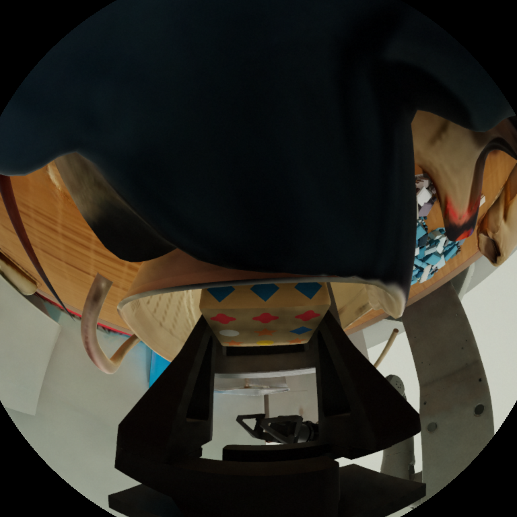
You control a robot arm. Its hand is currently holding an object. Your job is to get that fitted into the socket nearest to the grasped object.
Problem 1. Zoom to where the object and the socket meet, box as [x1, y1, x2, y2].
[200, 240, 350, 390]
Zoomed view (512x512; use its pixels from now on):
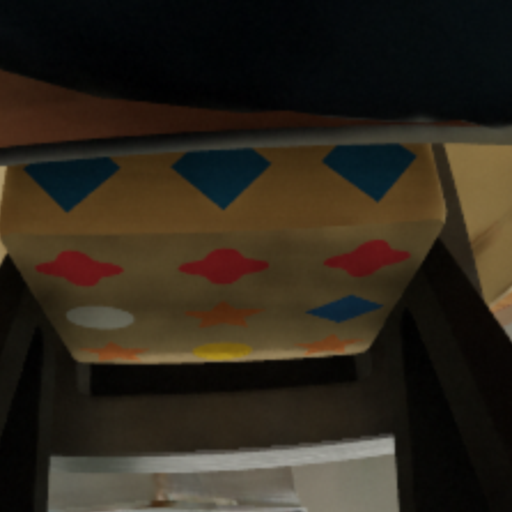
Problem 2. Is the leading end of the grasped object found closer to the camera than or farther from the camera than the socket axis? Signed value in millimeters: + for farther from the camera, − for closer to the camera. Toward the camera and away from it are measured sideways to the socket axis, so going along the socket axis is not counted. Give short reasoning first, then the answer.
Leading end at (217,233), socket at (217,258)
Gap along the axis ≈ 5.3 mm
Pushed straight in, it lands at (217,244)
Its miss has a component of 13.3 px farther from the camera
Scale that way ≈ 4.29 px/mm
Offset = 13.3 / 4.29 = 3.1 mm
=> +3.1
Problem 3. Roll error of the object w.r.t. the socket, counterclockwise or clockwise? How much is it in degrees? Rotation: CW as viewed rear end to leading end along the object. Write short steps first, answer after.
Across its leading end, its midline runs from (83,235) to (349,227)
Matched to the socket, that would run from (83,238) to (349,224)
So it's rolled about 1° clockwise
=> clockwise, 1 degree
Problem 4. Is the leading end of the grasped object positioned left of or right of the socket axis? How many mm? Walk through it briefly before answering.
Leading end at (217,233), socket at (217,258)
Gap along the axis ≈ 5.3 mm
Pushed straight in, it lands at (217,244)
Its miss has a component of 0.1 px left
Scale that way ≈ 4.76 px/mm
Offset = 0.1 / 4.76 = 0.0 mm
=> 0.0 mm
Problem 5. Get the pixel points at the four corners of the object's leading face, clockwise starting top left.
(92,127), (332,119), (367,354), (75,364)
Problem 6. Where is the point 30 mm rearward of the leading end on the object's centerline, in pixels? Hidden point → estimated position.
(216,154)
